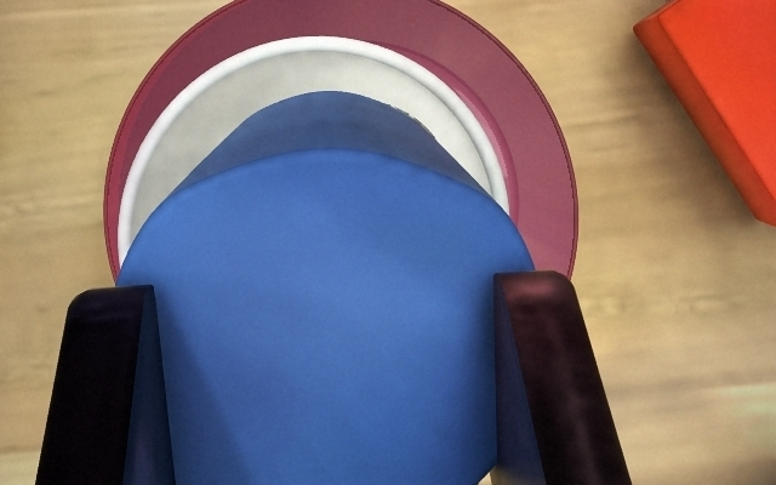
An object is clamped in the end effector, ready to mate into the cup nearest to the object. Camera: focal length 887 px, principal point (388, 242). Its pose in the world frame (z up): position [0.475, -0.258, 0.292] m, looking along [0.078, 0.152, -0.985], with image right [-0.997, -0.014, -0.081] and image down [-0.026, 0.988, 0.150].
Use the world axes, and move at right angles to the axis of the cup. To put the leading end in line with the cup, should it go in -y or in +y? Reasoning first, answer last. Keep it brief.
Move right ≈ -7.9 mm, along [-1.00, -0.01, 0.00]
Move down in the image ≈ 10.0 mm, along [-0.01, 1.00, 0.00]
y: -7.9 × -0.01 + 10.0 × 1.0 = 10.1 mm
Final answer: +y
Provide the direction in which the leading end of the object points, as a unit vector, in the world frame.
[0.16, -0.08, -0.98]
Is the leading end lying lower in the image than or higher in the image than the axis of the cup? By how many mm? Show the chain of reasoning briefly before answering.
Leading end at (331, 200), cup at (308, 238)
Gap along the axis ≈ 21.8 mm
Pushed straight in, it lands at (347, 188)
Its miss has a component of 50.0 px up in the image
Scale that way ≈ 5.0 px/mm
Offset = 50.0 / 5.0 = 10.0 mm
Final answer: higher, 10.0 mm
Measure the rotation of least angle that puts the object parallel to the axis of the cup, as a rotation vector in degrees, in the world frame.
[5, 9, 0]
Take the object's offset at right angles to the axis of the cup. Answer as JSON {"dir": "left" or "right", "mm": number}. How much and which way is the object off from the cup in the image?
{"dir": "right", "mm": 7.9}
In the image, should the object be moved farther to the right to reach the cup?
No
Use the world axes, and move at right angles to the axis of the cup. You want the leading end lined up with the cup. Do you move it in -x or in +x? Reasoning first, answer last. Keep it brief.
Move right ≈ -7.9 mm, along [-1.00, -0.01, 0.00]
Move down in the image ≈ 10.0 mm, along [-0.01, 1.00, 0.00]
x: -7.9 × -1.0 + 10.0 × -0.01 = 7.8 mm
Final answer: +x
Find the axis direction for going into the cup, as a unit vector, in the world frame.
[0.00, 0.00, -1.00]
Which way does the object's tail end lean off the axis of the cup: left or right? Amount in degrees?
right, 9°
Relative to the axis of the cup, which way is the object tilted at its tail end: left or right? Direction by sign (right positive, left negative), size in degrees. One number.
9
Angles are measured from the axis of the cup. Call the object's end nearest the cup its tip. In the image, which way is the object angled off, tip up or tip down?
Tip up
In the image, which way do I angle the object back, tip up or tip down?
Tip down
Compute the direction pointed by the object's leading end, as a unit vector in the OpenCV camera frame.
[-0.08, -0.23, 0.97]
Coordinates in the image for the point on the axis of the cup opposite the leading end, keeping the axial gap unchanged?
(287, 256)
